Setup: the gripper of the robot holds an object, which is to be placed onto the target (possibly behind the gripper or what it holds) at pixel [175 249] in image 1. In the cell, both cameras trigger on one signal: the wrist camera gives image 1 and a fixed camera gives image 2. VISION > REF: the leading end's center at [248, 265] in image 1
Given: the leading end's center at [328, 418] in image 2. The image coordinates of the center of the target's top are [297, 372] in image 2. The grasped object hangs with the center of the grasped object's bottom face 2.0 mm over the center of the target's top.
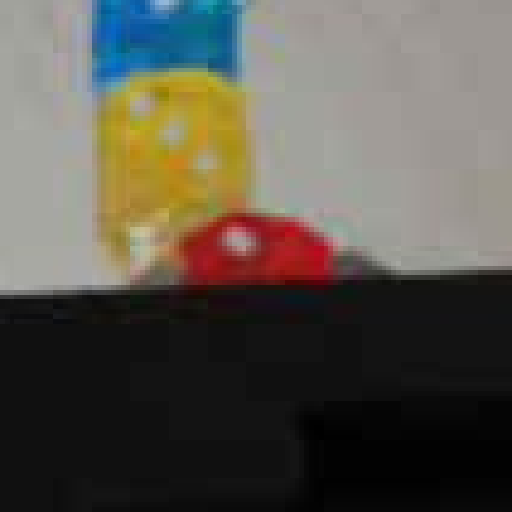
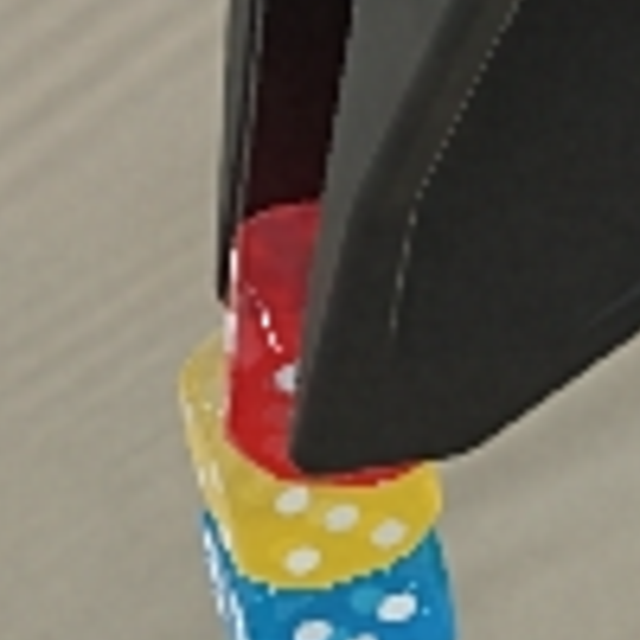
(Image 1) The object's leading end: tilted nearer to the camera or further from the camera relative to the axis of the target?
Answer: Further

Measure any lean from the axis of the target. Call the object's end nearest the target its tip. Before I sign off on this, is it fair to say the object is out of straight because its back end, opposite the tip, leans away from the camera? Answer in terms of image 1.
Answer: No

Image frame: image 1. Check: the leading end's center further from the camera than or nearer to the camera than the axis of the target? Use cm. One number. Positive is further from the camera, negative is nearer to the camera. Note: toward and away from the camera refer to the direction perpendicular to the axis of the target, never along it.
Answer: -0.04

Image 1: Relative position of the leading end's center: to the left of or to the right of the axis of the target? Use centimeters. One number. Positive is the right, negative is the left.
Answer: 0.64

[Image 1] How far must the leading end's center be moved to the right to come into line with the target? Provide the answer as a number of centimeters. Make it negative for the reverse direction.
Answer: -0.64

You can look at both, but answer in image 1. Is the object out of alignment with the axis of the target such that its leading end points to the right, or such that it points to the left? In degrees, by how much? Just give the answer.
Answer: 0.9 degrees right

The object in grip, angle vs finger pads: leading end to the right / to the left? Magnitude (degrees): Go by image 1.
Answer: Can't tell exactly from this view: somewhere between 41.0 degrees left and 16.0 degrees right. A closer look or another angle would help.
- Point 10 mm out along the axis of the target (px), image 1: [176, 365]
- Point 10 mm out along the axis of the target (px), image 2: [280, 268]
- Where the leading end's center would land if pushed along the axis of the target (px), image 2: [332, 439]
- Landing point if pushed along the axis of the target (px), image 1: [247, 243]
